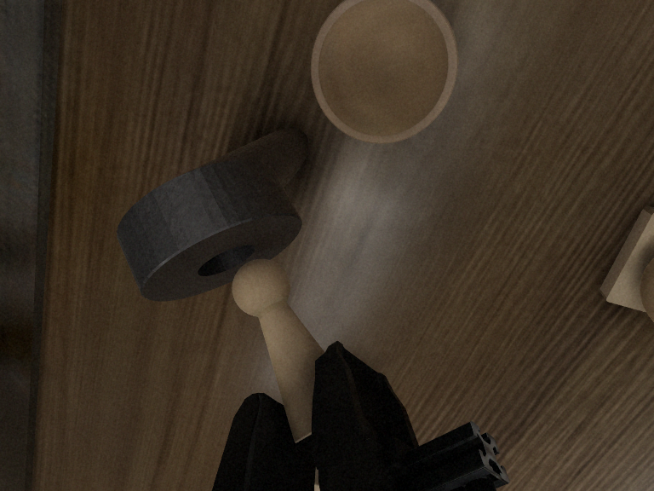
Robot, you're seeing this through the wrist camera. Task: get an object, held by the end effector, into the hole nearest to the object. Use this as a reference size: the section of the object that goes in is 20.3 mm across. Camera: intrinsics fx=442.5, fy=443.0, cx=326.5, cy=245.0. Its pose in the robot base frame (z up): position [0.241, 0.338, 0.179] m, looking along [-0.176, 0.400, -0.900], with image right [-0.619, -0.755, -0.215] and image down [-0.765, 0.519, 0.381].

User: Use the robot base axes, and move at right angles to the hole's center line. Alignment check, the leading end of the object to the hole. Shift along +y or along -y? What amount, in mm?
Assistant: 8.7 mm +y
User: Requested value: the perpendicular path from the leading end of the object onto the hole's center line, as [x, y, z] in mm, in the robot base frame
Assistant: [-0.3, 8.7, -0.6]
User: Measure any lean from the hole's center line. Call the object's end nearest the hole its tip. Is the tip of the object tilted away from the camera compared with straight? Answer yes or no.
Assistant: yes
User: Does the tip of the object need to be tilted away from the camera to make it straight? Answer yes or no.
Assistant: no
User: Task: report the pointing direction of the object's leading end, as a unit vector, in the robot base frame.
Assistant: [0.86, 0.07, -0.51]
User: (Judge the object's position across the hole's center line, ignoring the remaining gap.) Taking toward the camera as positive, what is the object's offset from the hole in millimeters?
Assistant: 5.6 mm
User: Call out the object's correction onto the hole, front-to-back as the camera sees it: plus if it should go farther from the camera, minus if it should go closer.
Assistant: +5.6 mm
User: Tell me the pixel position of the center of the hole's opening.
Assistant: [227, 260]
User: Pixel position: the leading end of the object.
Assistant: [249, 263]
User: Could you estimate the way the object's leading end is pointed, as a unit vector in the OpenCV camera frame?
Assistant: [-0.48, -0.81, 0.33]
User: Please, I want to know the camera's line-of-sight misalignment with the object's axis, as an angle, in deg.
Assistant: 68
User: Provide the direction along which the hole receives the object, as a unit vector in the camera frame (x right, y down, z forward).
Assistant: [-0.47, -0.85, 0.22]
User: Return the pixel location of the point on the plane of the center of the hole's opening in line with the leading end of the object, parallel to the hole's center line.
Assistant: [242, 248]
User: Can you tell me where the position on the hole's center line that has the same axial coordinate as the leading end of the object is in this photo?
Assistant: [234, 275]
